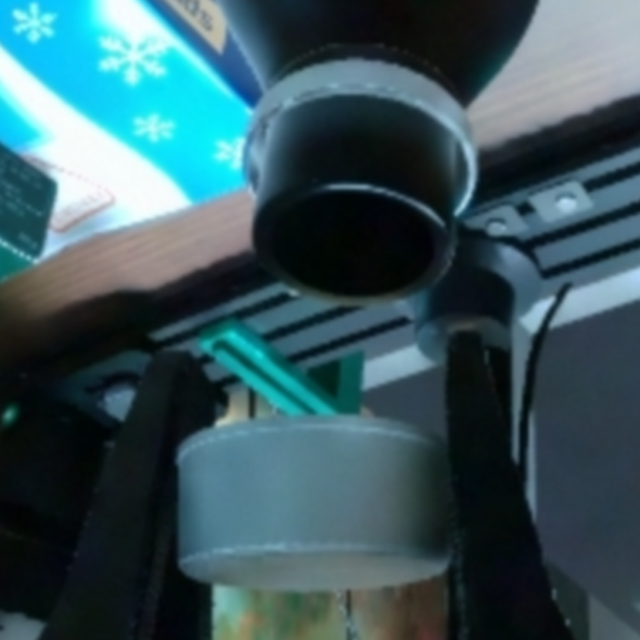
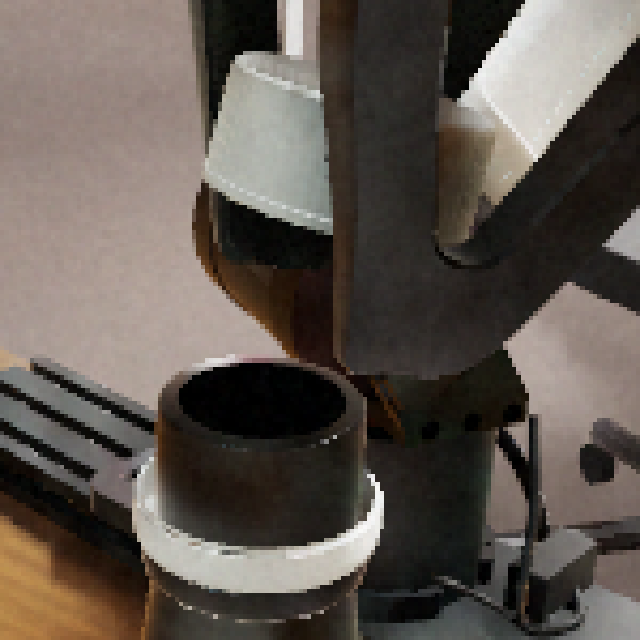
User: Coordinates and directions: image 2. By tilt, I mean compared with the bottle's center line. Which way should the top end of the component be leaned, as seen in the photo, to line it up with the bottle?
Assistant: Left
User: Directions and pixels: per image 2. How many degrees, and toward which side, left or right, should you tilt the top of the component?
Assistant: 12 degrees, left
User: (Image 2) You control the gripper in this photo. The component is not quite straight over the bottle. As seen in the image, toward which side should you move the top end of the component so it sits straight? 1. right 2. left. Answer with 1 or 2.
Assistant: 2
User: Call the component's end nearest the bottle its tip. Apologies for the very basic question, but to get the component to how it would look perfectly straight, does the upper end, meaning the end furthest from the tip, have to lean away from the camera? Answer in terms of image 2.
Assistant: No
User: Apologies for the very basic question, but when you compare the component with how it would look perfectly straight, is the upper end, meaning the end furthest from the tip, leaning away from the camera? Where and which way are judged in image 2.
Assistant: Yes
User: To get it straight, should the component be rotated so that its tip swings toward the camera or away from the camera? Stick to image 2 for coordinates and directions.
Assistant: Away from the camera
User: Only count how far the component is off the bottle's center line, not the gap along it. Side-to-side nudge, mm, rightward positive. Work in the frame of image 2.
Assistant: -7.2 mm
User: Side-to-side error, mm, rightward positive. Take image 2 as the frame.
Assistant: 7.2 mm
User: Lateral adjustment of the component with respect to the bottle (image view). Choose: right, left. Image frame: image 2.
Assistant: Left
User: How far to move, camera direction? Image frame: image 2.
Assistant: 1.0 mm away from the camera.
